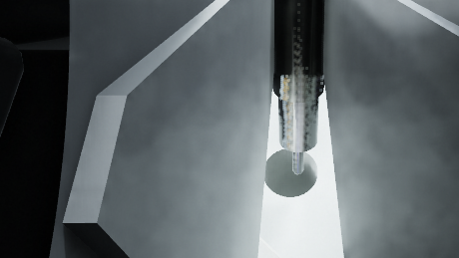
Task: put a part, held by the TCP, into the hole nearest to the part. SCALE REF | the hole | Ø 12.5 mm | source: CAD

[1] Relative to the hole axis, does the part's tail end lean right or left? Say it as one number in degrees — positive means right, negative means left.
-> 1

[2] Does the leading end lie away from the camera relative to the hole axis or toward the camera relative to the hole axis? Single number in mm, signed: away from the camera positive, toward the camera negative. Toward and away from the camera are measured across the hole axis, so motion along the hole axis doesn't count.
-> -3.3

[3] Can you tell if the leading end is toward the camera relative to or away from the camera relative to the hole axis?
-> toward

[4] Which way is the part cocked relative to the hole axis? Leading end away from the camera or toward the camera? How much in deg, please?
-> toward, 20°

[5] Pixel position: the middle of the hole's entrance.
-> (290, 172)

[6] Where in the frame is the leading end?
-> (298, 173)

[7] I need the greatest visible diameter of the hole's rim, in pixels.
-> 55 px

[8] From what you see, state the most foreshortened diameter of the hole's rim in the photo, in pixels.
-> 49 px

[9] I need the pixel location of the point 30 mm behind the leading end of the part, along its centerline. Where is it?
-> (299, 52)

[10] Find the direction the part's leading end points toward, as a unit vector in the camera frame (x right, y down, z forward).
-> [-0.02, 0.81, 0.59]

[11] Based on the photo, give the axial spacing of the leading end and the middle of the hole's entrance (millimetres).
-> 5.9 mm
